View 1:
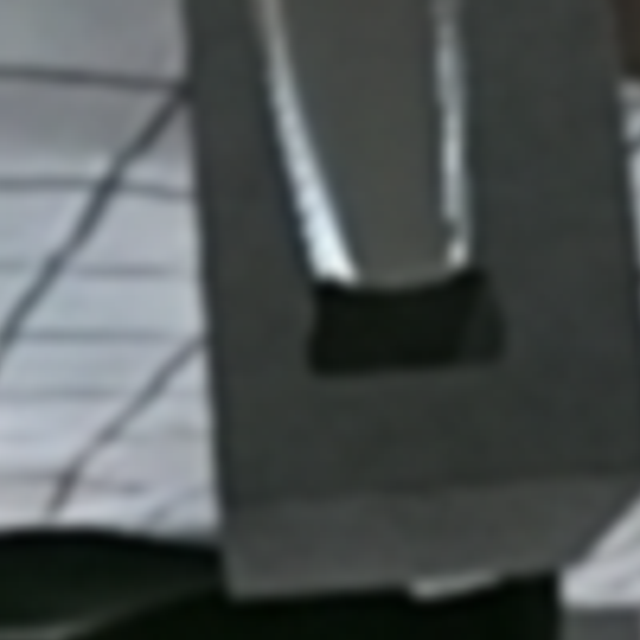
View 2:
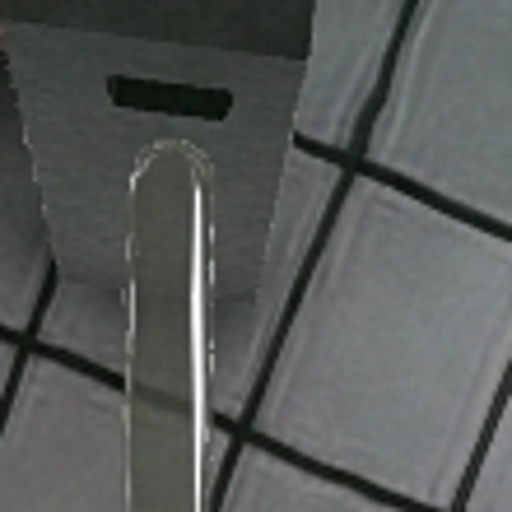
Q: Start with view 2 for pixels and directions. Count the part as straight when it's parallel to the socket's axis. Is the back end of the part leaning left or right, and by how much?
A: Right, 4.8°
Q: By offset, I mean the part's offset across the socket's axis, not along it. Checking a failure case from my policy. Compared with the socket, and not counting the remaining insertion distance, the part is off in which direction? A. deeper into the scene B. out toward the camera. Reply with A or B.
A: A
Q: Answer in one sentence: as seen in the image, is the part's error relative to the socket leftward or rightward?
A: Its error is rightward.
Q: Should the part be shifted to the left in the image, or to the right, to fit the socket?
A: It should be shifted to the left.
